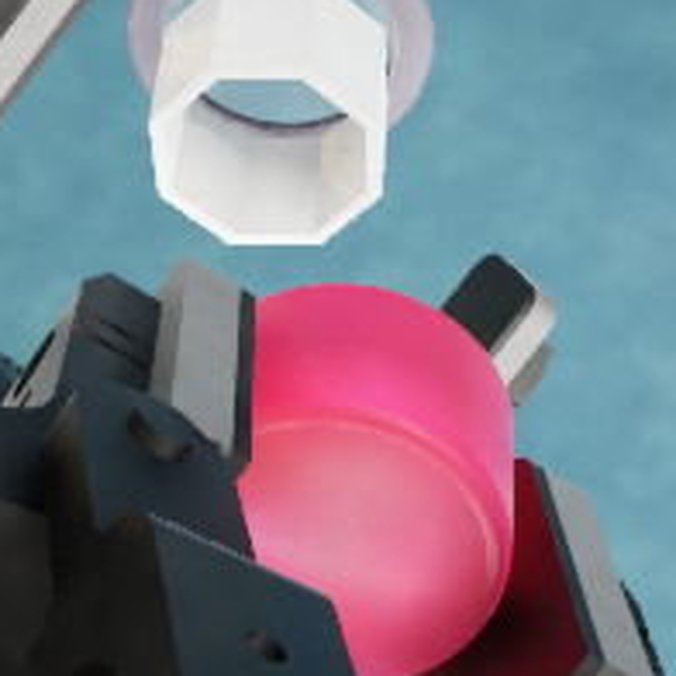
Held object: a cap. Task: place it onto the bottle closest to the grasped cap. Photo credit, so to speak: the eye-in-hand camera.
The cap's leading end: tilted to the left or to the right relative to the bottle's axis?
Right
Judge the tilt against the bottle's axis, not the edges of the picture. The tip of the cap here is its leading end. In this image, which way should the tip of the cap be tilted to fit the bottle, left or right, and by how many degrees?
Left, 3 degrees
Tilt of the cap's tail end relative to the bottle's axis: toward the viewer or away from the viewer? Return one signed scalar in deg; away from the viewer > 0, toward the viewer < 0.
-13
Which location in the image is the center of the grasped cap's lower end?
(345, 430)
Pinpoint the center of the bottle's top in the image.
(267, 159)
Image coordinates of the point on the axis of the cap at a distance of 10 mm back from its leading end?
(336, 494)
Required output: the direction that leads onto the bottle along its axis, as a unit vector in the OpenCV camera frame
[0.00, -0.71, 0.70]
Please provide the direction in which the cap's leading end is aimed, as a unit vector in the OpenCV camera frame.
[0.02, -0.52, 0.85]
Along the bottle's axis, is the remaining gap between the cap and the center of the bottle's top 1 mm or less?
No
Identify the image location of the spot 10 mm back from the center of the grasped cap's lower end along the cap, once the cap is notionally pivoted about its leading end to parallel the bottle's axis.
(340, 515)
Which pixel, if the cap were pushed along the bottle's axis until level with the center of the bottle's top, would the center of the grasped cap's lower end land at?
(362, 170)
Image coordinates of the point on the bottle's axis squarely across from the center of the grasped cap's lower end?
(237, 419)
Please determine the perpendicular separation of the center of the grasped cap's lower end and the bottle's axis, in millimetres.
9.6
